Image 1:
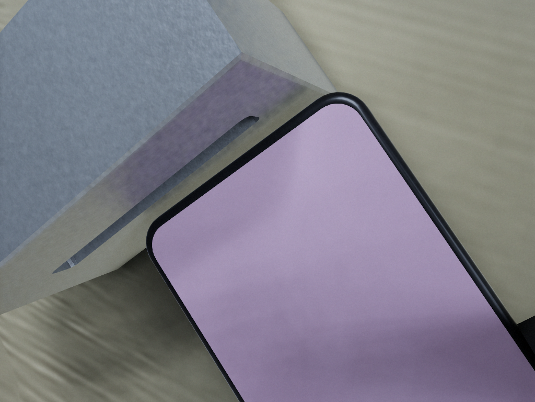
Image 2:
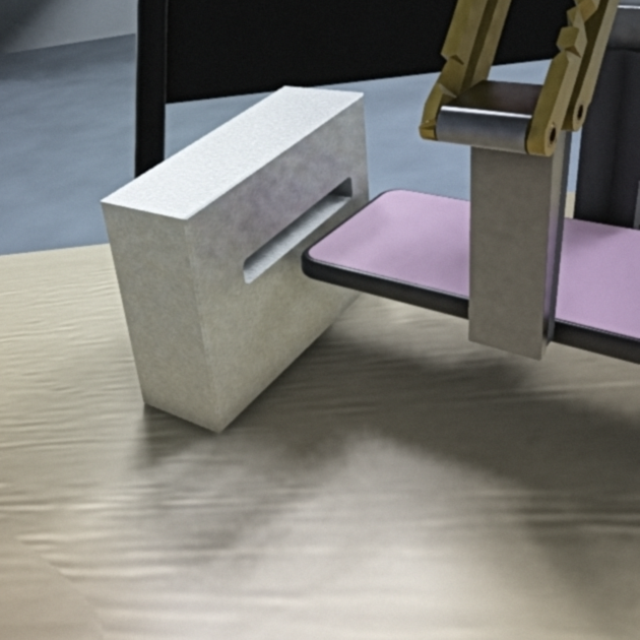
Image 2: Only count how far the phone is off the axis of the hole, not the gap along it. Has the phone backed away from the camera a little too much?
Yes
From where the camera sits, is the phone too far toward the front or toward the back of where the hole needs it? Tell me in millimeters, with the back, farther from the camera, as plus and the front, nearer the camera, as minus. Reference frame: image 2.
+25.5 mm
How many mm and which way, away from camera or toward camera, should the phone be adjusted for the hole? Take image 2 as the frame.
25.5 mm toward the camera.
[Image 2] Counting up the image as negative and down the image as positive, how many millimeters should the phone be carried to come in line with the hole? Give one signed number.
+2.8 mm
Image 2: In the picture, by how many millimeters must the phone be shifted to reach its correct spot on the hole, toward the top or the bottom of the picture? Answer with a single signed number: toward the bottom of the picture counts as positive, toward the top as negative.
+2.8 mm
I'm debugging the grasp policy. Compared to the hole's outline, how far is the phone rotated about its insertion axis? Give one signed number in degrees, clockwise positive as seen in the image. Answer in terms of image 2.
3°
